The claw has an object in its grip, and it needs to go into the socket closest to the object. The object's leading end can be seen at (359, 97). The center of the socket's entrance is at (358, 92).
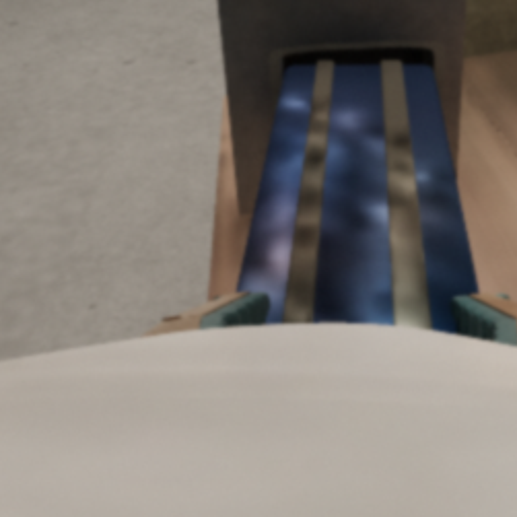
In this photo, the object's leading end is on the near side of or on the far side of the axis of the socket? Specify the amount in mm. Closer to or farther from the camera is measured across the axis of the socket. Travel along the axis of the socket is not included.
Far side, 0.2 mm
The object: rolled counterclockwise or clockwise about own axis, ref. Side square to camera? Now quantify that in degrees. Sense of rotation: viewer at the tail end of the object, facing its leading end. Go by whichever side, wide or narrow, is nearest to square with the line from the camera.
Counterclockwise, 1°
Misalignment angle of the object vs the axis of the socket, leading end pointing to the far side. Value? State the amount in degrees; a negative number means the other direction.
-3
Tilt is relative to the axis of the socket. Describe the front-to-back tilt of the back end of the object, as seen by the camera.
Leaning away from the camera
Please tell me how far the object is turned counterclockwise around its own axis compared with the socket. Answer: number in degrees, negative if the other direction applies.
0
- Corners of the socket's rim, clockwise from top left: (279, 52), (434, 45), (431, 129), (285, 137)
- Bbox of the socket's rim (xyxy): [279, 45, 434, 137]
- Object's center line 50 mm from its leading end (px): (358, 169)
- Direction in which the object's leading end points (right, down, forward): [0.02, -0.48, 0.88]
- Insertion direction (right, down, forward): [-0.07, -0.41, 0.91]
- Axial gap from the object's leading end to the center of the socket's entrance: 4.7 mm
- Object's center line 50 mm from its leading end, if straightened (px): (372, 159)
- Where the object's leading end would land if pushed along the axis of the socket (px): (358, 92)
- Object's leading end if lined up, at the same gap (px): (359, 97)
